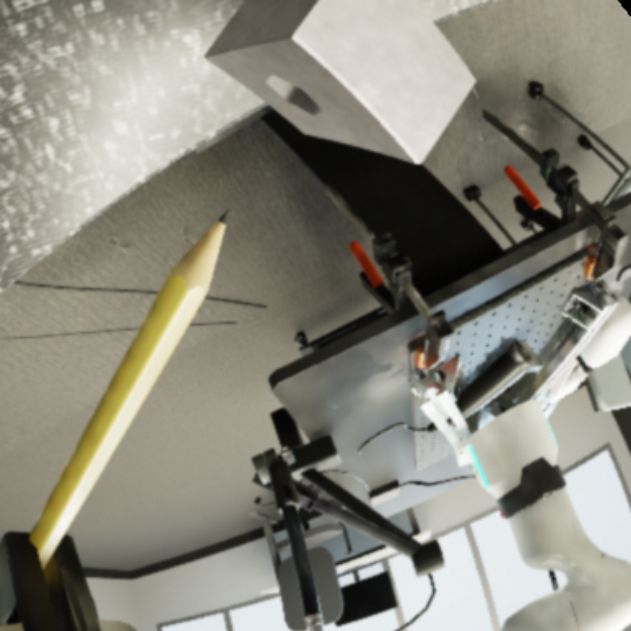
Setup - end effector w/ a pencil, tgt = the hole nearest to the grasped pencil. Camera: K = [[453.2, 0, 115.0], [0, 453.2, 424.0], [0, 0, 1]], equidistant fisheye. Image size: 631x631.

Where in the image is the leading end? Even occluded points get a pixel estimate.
[229, 208]

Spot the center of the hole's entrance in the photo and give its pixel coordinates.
[293, 95]

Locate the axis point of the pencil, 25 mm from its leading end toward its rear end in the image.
[164, 325]

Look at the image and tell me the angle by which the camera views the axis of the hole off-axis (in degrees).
73

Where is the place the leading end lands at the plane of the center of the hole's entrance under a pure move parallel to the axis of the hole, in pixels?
[304, 102]

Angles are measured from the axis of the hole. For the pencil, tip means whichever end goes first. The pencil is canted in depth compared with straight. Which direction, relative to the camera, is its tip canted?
Away from the camera

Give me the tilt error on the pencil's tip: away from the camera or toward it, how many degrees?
Away from the camera, 2°

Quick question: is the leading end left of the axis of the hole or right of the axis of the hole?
right

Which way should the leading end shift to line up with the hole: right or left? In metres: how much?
0.0021 m left

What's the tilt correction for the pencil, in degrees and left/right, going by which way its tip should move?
5° right

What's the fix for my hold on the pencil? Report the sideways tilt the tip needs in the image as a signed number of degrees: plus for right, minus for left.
5°
